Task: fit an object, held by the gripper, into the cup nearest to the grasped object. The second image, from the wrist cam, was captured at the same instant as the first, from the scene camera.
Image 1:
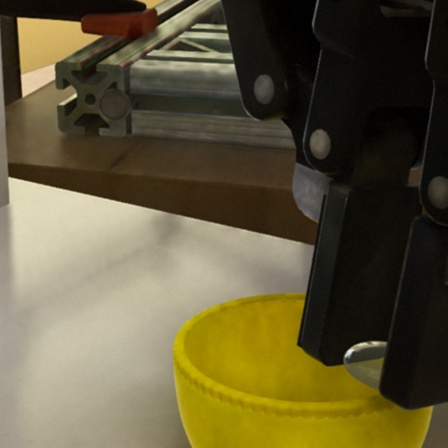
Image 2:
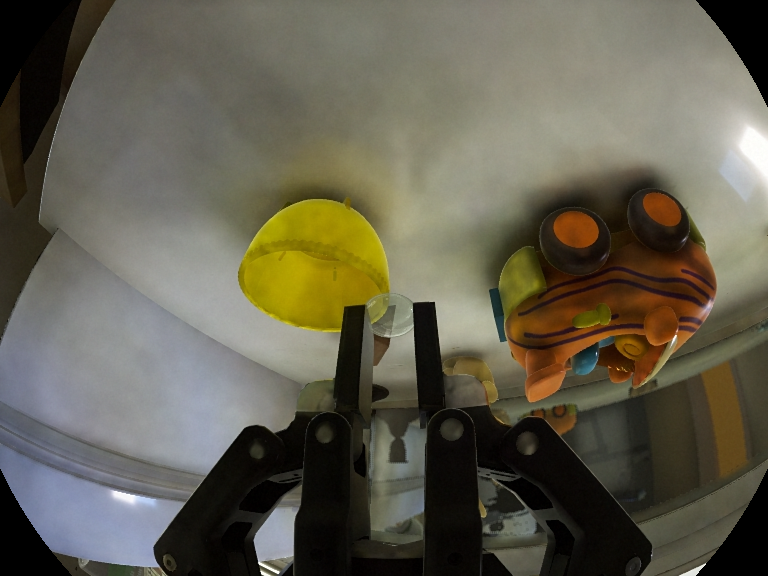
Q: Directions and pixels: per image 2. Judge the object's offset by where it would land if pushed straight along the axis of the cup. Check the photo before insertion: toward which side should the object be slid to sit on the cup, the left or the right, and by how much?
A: The left, 29 mm
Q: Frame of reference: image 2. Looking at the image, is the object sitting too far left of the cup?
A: No
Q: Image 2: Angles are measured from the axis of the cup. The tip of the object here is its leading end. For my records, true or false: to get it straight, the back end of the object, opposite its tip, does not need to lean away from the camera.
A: False
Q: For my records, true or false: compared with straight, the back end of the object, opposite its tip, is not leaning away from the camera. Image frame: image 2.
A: True
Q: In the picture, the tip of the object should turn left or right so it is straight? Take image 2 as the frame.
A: left
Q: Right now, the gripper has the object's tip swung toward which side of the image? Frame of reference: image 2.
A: Right
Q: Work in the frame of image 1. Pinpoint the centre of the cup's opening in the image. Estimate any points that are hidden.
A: (303, 344)
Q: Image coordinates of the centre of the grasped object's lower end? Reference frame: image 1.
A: (389, 382)
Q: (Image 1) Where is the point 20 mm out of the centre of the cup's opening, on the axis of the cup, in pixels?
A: (304, 260)
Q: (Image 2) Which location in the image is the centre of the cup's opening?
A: (311, 298)
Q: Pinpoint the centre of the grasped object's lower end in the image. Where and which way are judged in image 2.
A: (390, 311)
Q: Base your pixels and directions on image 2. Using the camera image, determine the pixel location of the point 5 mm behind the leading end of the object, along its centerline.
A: (389, 321)
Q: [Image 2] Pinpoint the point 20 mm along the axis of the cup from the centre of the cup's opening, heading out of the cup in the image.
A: (301, 348)
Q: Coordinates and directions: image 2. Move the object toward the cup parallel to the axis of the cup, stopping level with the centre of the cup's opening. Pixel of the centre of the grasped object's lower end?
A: (390, 302)
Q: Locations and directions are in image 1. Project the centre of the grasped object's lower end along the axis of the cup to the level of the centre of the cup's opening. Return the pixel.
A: (388, 399)
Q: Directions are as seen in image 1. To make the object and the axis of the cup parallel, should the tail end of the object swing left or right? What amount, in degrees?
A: 13° left
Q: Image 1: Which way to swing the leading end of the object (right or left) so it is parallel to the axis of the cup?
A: Right
